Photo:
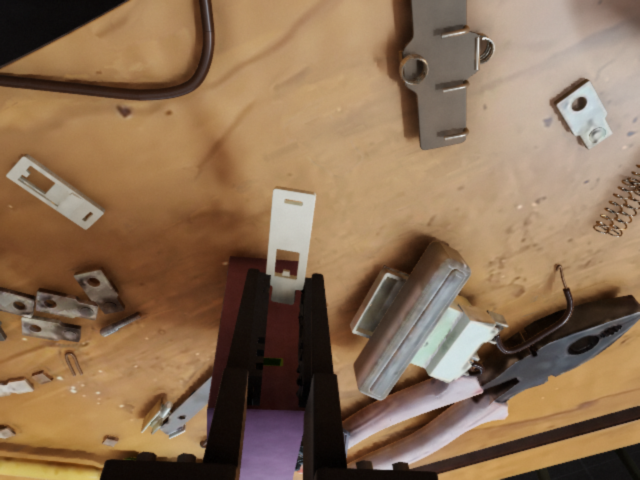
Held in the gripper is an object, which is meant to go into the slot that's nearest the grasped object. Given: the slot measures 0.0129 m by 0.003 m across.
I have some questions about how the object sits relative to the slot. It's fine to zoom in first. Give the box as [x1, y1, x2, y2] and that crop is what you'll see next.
[160, 180, 410, 430]
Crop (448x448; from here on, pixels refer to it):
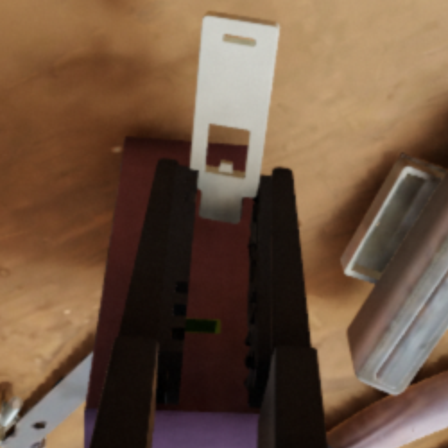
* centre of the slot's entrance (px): (183,325)
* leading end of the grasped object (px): (219,217)
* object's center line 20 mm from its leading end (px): (230,122)
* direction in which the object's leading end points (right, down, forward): [-0.13, 0.87, 0.47]
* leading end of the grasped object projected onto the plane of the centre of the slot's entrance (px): (208,299)

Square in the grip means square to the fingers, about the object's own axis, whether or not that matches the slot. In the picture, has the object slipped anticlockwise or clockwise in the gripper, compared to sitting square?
clockwise

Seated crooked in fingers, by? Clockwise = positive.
+9.3°

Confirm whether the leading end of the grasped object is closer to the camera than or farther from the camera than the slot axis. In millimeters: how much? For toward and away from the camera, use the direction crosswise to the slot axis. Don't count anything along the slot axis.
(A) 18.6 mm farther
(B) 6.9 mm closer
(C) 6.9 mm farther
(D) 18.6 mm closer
C

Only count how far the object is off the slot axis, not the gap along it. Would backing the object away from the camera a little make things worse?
Yes

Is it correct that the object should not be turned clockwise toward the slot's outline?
Yes

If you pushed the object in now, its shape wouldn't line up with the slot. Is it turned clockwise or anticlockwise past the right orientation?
It's turned clockwise past it.

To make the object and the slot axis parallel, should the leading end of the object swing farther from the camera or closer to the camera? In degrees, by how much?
8.1° farther

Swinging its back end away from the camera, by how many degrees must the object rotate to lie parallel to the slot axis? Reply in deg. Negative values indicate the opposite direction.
-8.1
